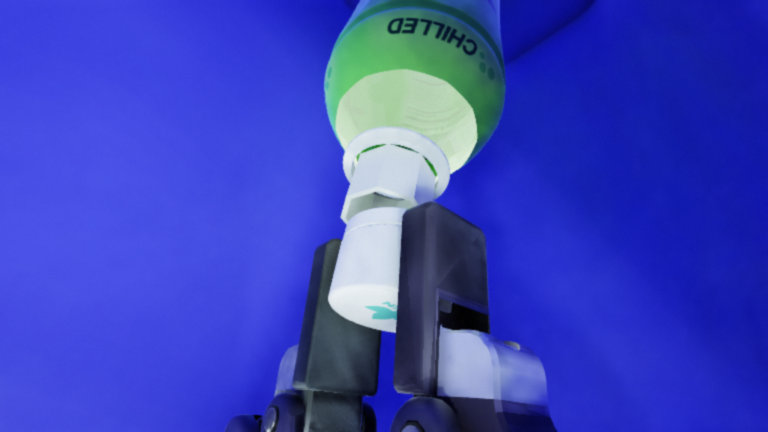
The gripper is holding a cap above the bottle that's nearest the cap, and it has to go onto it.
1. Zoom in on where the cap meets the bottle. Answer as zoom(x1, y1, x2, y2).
zoom(270, 150, 470, 350)
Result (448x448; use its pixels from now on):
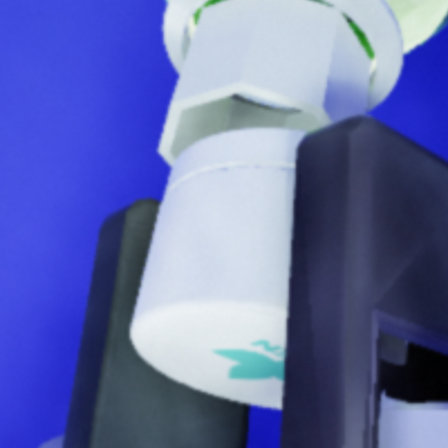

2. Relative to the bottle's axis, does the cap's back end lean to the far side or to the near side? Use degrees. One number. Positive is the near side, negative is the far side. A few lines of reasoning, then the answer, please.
If it were straight, the cap would be seen about 53° from end-on
It's seen about 60° from end-on
Its back end leans 60 - 53 = 7° to the far side, so its leading end points to the near side
Answer: -7

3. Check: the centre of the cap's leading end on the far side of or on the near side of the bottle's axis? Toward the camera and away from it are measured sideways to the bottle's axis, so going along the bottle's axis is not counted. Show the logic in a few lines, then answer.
Leading end at [294, 198], bottle at [255, 155]
Gap along the axis ≈ 4.1 mm
Pushed straight on, it lands at [299, 172]
Its miss has a component of 6.8 px to the far side
Scale that way ≈ 5.2 px/mm
Offset = 6.8 / 5.2 = 1.3 mm
Answer: far side

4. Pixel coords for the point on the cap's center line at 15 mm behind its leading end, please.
[275, 317]

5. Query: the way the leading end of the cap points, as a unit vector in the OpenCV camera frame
[0.17, -0.82, 0.54]

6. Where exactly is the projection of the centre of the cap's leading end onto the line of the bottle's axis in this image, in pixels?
[249, 182]
